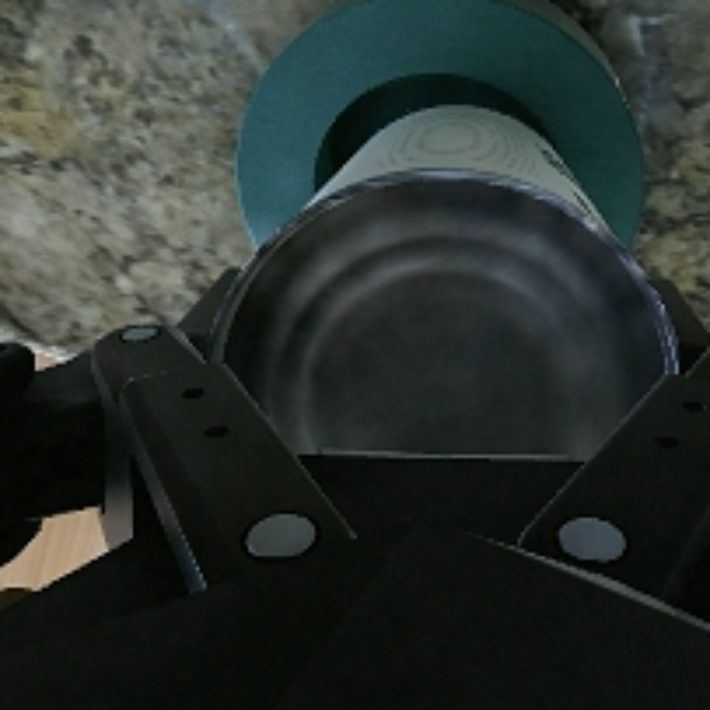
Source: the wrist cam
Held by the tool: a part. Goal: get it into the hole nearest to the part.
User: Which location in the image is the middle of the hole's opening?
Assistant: (438, 192)
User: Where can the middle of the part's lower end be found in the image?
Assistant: (457, 228)
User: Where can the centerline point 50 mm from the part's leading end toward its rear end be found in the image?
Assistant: (453, 282)
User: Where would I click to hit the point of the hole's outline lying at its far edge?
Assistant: (425, 296)
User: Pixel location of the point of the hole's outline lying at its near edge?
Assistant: (453, 74)
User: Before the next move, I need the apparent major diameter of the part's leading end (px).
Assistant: 252 px
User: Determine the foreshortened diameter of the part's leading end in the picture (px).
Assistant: 245 px
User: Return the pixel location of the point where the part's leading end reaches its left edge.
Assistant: (332, 212)
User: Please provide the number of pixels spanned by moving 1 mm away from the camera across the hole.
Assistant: 2.9
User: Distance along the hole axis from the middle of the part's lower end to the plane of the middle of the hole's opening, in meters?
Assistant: 0.011 m
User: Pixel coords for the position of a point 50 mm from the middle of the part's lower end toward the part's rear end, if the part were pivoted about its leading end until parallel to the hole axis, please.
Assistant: (446, 334)
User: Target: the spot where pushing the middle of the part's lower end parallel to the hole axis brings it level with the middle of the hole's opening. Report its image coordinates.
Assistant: (459, 210)
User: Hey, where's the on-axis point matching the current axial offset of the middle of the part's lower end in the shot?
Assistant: (436, 209)
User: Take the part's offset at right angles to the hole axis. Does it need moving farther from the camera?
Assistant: No.
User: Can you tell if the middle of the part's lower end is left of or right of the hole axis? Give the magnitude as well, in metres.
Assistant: right, 0.007 m
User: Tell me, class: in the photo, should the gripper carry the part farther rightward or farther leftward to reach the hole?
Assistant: It should carry it farther leftward.
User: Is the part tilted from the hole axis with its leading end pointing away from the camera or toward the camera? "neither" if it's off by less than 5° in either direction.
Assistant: away
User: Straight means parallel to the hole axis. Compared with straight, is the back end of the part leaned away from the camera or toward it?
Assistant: Toward the camera
